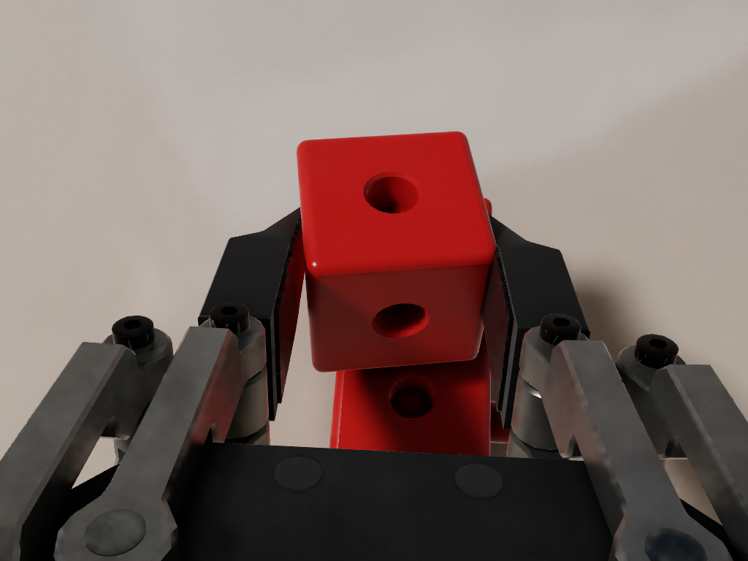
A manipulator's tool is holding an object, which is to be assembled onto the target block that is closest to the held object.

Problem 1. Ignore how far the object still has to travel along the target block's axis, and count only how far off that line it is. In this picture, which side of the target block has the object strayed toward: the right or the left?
It has strayed toward the left.
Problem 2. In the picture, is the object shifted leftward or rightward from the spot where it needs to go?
It's shifted leftward.
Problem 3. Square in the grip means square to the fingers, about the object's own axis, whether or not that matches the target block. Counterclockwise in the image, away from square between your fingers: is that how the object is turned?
Yes
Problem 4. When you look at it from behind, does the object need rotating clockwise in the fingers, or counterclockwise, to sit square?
clockwise
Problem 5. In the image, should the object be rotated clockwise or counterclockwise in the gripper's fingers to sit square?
clockwise
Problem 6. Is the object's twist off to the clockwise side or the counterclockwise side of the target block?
counterclockwise
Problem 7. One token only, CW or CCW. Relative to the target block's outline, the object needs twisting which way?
CW
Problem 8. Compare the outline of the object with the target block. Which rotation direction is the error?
Counterclockwise
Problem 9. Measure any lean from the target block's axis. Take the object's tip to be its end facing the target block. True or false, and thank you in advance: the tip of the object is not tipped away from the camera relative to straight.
True
